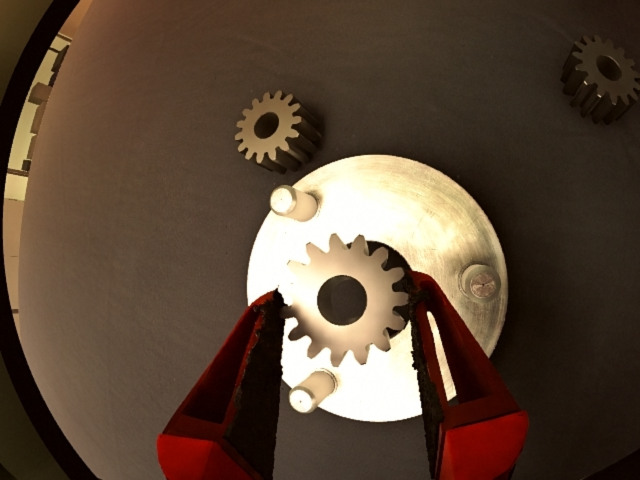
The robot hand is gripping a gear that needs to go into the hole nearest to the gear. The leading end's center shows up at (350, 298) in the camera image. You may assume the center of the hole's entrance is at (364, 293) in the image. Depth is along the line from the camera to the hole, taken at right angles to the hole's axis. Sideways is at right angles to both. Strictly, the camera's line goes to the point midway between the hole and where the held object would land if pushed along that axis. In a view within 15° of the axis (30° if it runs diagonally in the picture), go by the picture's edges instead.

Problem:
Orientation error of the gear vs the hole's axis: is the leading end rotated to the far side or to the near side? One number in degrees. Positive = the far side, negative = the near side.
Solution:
+13
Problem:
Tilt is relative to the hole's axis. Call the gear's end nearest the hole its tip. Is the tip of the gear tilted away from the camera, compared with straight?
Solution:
Yes
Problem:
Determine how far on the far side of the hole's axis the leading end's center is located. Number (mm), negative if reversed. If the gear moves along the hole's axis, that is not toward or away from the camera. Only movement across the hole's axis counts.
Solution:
-3
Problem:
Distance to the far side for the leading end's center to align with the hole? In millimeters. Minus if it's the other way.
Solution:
+3
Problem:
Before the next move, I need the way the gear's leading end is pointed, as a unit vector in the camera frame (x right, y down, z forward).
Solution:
[0.20, 0.16, 0.97]
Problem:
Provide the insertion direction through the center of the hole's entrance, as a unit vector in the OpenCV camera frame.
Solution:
[0.39, 0.06, 0.92]
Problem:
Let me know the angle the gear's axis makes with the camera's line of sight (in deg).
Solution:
6
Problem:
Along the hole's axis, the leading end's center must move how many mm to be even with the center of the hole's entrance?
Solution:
31 mm
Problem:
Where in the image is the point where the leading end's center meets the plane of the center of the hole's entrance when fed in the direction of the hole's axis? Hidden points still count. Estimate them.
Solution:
(369, 291)
